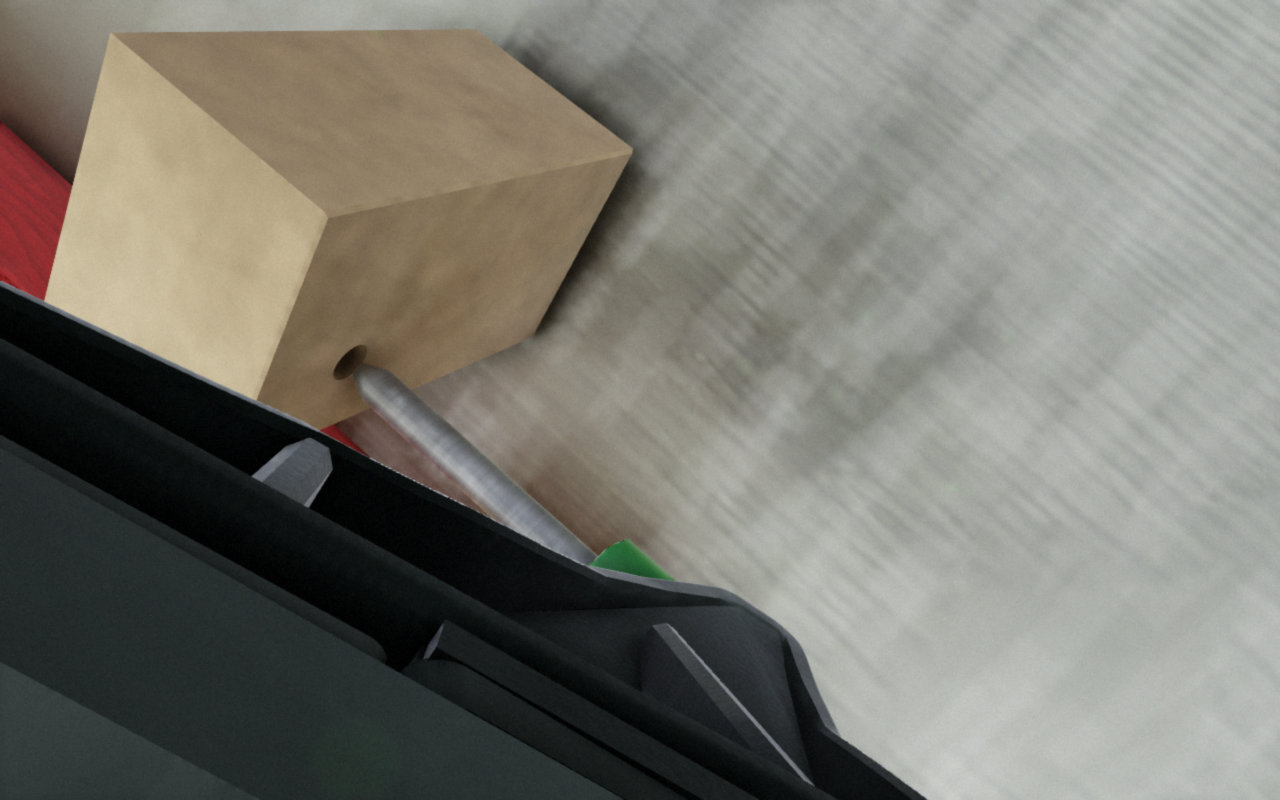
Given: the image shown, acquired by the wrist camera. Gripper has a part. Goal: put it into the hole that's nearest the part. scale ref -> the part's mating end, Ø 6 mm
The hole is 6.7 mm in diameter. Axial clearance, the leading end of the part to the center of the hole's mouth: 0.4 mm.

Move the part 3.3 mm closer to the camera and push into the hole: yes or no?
No. Tilt the part's back end 4.2 degrees farther from the camera, pivoting on its leading end. Then make that move, and slide it straight in.
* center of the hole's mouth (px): (350, 362)
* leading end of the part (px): (359, 369)
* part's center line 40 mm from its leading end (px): (548, 540)
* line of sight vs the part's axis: 62.1 degrees
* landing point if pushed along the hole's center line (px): (357, 368)
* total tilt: 4.3 degrees
